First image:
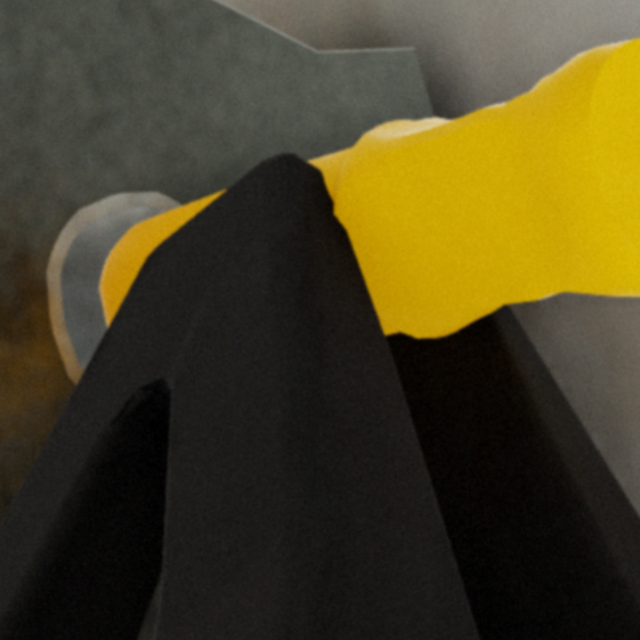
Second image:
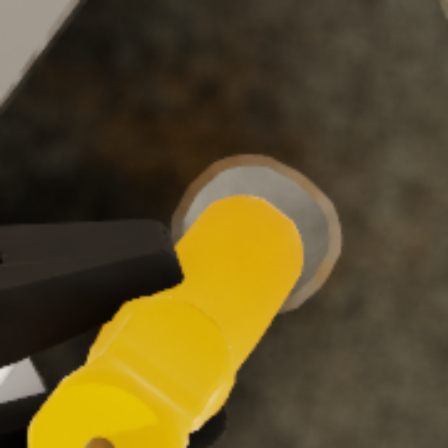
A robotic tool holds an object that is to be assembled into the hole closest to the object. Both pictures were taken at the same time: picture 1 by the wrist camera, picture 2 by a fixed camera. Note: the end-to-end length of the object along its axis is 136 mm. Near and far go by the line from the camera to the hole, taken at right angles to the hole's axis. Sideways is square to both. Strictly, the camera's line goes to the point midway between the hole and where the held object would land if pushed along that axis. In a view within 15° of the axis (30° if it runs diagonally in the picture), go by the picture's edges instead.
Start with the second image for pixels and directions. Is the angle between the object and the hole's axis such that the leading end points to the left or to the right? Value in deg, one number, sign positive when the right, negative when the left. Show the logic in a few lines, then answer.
Leading end at [251, 244]
30 mm back along its center line: [168, 359]
If it were straight, that would be at [188, 371]
The difference has a component of 23.3 px to the left
At about 11.38 px/mm, that's 23.3 / 11.38 = 2.0 mm
Its back end leans asin(2.0 / 30) = 4° that way, so its leading end points to the right
Final answer: 4
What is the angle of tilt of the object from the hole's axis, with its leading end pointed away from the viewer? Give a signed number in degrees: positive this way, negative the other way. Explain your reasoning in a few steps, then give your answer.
If it were straight, the object would be seen about 25° from end-on
It's seen about 25° from end-on
Its back end leans 25 - 25 = 0°
Final answer: 0
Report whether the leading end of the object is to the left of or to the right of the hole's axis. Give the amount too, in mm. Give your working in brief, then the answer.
Leading end at [251, 244], hole at [256, 235]
Gap along the axis ≈ 1.8 mm
Pushed straight in, it lands at [254, 236]
Its miss has a component of 0.5 px to the left
Scale that way ≈ 10.58 px/mm
Offset = 0.5 / 10.58 = 0.0 mm
Final answer: 0.0 mm
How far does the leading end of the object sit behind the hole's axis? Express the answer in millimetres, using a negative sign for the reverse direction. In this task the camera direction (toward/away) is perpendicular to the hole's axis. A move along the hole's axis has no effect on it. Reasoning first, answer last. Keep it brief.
The second image: leading end at [251, 244], hole at [256, 235]
The first image: leading end at [155, 297], hole at [140, 298]
Let g be the gap along the axis, d the offset away from the second image's camera, and s the offset to the right in the second image
s ≈ -0.1 mm
In the second image it looks 1.0 mm out along the axis: 0.41 g + 0.91 d = 1.0
In the first image it looks 1.0 mm out along the axis: 0.57 g + 0.15 d + 0.81 s = 1.0
Solving: g = 1.8 mm, d = 0.3 mm
Final answer: 0.3
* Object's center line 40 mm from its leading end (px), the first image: [523, 196]
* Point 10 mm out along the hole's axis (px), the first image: [219, 275]
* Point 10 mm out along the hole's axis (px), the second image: [236, 275]
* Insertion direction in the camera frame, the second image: [0.10, -0.36, 0.93]
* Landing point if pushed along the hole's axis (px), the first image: [141, 301]
